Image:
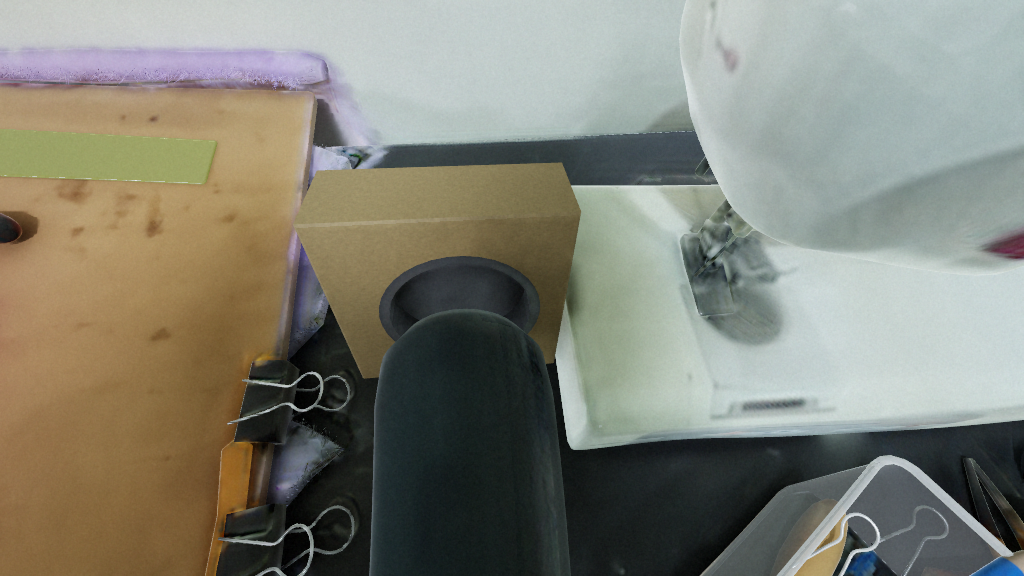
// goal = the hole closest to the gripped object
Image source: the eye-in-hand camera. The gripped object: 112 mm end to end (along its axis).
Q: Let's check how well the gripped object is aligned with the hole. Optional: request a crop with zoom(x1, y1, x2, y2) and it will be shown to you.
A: zoom(190, 36, 730, 576)
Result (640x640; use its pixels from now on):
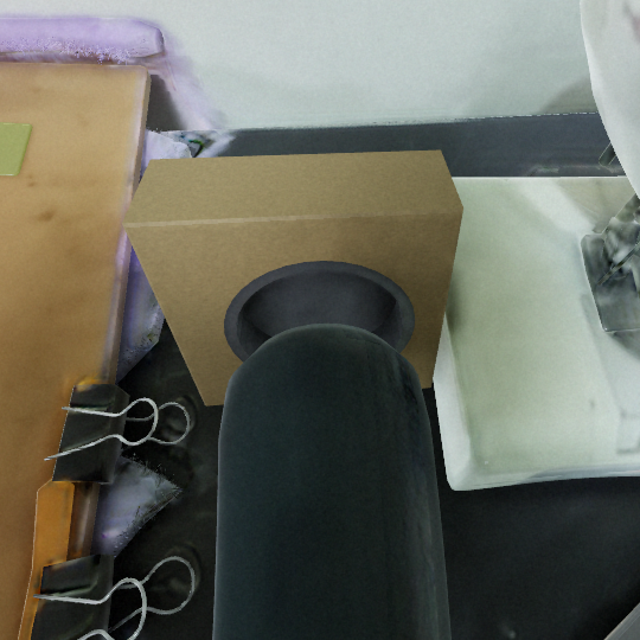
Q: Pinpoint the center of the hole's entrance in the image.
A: [322, 331]
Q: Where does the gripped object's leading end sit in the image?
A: [324, 367]
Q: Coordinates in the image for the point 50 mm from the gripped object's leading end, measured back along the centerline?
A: [328, 563]
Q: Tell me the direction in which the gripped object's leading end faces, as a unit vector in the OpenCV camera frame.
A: [-0.10, -0.72, 0.69]
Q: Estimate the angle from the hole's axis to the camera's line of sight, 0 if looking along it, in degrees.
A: 50 deg
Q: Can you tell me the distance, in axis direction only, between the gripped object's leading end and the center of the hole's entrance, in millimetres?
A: 19 mm
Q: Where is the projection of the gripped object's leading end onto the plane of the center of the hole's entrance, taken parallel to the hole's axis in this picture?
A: [322, 318]
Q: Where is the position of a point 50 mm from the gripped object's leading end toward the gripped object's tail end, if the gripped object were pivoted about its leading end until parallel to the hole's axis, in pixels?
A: [330, 562]
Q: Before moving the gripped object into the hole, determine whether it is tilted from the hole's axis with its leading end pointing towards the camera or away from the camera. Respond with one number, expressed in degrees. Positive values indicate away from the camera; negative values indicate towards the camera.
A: 0
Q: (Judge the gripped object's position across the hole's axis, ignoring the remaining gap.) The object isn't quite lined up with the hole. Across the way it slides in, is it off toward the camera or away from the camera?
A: toward
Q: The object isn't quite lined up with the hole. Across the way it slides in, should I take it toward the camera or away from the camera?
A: away
